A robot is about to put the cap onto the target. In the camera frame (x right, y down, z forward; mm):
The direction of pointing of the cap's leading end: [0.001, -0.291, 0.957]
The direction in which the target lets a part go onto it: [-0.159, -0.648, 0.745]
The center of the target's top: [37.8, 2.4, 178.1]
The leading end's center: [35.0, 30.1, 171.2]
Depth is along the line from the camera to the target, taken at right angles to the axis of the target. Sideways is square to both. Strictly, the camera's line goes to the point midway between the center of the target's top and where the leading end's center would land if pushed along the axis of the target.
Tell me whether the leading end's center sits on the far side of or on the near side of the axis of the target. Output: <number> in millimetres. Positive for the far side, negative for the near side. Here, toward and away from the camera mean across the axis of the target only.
12.4
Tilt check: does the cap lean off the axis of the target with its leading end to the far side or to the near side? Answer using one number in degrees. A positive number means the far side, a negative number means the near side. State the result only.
26
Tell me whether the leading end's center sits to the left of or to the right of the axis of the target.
Left
